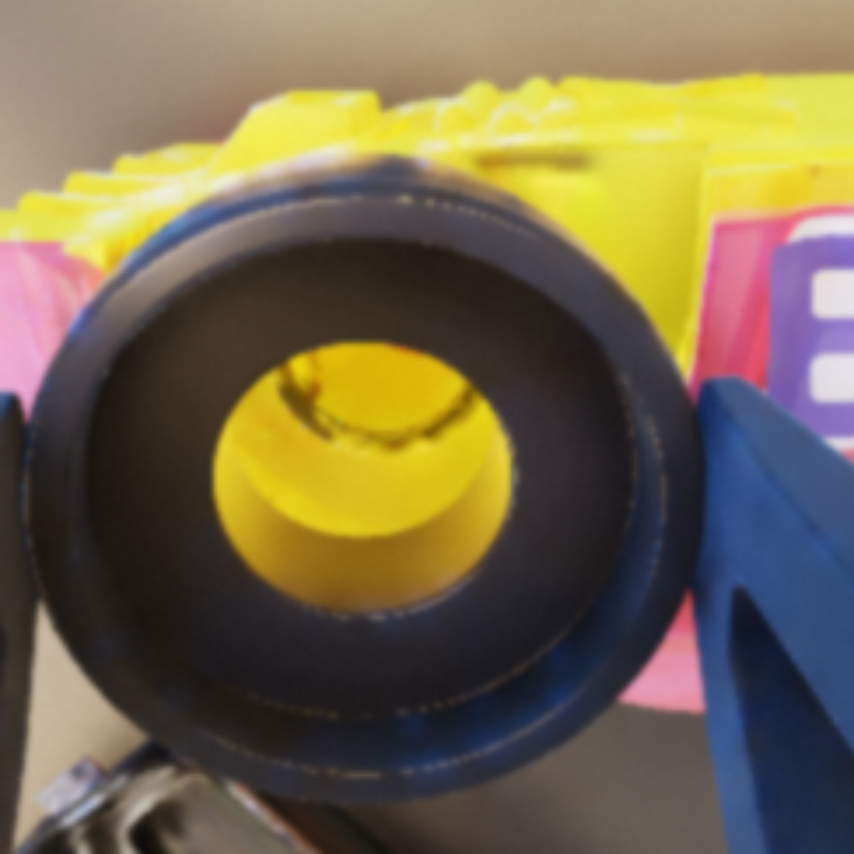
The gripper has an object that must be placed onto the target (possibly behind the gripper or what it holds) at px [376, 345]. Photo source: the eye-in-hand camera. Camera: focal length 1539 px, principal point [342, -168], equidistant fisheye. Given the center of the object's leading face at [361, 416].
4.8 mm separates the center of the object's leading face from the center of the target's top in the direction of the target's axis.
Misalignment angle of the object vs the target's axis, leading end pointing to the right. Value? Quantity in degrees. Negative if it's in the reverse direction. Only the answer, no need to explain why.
-11
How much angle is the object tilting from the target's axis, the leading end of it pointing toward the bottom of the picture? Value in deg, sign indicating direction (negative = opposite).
-1
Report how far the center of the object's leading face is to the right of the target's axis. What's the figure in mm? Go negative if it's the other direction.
0
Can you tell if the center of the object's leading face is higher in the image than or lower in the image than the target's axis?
lower
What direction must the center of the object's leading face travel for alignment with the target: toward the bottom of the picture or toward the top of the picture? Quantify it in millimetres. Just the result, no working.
5 mm up
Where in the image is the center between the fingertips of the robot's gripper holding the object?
[361, 459]
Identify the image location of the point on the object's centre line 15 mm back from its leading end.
[362, 482]
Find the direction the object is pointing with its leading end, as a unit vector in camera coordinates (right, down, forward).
[0.01, 0.05, 1.00]
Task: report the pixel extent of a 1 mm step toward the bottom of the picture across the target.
11.4
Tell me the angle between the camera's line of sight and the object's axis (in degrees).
19
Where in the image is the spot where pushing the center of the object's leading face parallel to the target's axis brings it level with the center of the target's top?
[372, 399]
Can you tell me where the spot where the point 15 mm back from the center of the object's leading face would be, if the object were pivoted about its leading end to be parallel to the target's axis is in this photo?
[322, 476]
